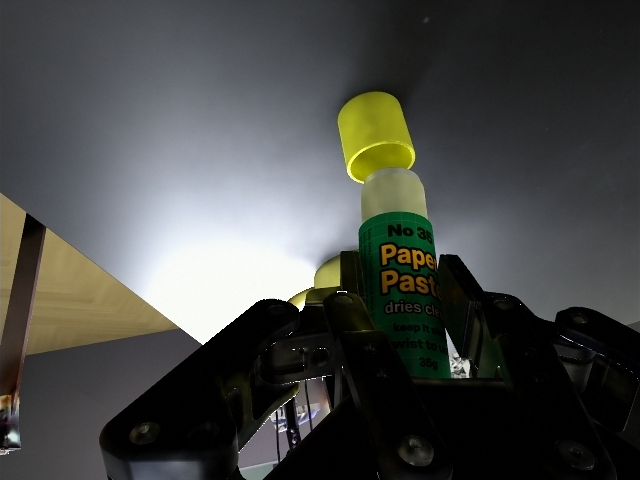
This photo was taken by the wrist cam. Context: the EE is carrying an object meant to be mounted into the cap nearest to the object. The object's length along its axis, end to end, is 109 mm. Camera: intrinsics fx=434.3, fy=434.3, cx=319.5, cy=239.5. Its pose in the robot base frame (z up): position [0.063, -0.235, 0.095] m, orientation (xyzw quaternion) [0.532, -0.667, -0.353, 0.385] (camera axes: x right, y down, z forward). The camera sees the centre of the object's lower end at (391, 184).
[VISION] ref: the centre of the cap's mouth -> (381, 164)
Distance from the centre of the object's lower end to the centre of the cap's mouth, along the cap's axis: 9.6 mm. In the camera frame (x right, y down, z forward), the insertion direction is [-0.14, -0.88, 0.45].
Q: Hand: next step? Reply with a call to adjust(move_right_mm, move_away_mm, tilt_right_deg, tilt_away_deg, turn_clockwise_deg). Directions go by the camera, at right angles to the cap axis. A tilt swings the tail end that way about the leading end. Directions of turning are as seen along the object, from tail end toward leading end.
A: adjust(-2.1, -3.2, 8, 6, 0)
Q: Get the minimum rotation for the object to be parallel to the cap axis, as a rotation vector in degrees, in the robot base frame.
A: [9, -5, 0]
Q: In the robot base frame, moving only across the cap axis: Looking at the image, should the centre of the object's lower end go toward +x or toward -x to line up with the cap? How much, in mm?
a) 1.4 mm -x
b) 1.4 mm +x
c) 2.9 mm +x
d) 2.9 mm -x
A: c
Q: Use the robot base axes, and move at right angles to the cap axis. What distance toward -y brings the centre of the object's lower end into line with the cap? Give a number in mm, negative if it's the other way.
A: -2.5
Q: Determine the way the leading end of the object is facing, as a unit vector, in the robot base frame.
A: [-0.09, -0.15, -0.98]
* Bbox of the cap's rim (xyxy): [350, 143, 412, 182]
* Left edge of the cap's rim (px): (350, 172)
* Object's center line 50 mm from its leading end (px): (399, 289)
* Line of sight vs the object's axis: 52°
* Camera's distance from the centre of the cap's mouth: 19.7 cm
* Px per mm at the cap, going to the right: 2.3
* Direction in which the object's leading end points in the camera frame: [0.03, -0.86, 0.52]
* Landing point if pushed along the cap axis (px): (386, 166)
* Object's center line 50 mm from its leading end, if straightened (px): (419, 291)
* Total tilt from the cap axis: 10°
